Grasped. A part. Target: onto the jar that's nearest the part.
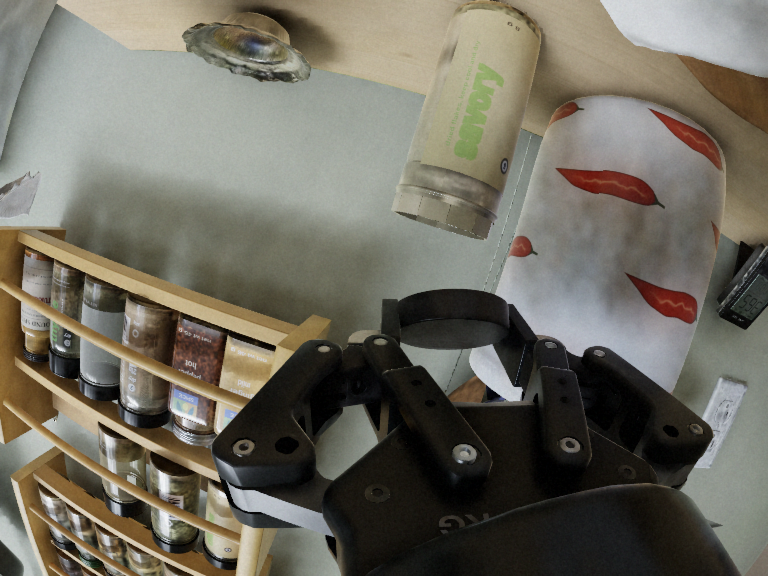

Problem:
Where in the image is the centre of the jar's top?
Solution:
[439, 225]
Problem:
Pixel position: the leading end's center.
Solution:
[450, 310]
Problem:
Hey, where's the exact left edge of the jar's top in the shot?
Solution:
[391, 211]
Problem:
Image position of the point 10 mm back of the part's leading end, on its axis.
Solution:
[451, 332]
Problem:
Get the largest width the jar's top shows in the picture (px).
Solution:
100 px
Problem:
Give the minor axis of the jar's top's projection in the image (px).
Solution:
7 px
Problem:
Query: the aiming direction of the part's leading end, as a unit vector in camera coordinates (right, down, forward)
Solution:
[0.04, -0.92, 0.39]
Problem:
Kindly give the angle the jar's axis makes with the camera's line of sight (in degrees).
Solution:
86.2°
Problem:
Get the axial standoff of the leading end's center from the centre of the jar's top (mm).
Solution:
33.6 mm
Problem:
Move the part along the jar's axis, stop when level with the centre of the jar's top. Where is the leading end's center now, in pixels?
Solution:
[474, 236]
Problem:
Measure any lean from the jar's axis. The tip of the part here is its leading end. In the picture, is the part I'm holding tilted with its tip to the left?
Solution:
Yes
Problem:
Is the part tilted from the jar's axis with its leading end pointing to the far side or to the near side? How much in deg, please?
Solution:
far side, 29.1°
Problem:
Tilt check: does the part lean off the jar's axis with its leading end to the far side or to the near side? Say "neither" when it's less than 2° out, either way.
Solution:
far side
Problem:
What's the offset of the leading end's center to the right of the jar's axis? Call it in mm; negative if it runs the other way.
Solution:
15.8
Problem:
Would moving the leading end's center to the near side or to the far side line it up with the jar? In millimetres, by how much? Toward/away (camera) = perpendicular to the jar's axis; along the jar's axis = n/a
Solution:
Hard to tell from this view: somewhere between 4.0 mm to the near side and 18.0 mm to the far side. A closer look or another angle would help.
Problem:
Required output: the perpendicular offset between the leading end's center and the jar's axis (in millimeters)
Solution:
15.8 mm
